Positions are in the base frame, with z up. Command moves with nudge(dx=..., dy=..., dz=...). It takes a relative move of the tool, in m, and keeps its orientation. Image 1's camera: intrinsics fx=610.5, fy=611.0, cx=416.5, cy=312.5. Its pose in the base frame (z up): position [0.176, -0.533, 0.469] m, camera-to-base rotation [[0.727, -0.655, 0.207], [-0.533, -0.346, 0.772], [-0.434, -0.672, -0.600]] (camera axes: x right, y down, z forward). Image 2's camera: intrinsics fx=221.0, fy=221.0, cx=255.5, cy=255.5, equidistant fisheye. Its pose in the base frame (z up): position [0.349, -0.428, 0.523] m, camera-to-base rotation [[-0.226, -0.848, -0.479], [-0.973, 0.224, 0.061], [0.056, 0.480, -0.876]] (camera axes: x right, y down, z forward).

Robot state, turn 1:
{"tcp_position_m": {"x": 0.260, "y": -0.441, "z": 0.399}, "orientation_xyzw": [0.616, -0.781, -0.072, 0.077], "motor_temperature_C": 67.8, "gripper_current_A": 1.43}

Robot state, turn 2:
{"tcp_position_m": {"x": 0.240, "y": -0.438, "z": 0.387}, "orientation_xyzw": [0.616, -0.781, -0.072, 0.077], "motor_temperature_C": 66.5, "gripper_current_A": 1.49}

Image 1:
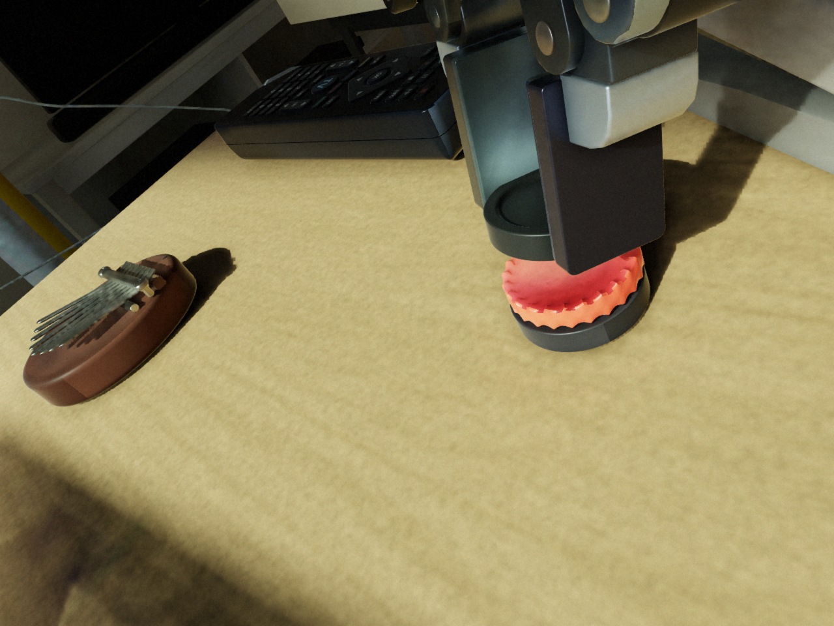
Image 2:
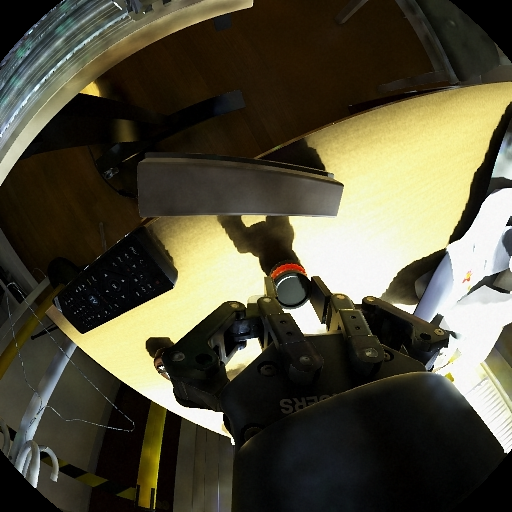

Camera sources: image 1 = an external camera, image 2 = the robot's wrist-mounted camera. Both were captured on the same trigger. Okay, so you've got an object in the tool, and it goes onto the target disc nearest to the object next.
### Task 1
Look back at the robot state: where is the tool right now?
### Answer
{"x": 0.240, "y": -0.438, "z": 0.387}

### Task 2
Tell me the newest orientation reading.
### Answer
[0.616, -0.781, -0.072, 0.077]

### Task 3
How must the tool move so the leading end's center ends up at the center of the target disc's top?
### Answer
nudge(dx=-0.002, dy=-0.001, dz=-0.009)

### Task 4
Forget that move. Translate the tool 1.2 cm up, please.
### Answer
nudge(dx=0.000, dy=0.000, dz=0.012)
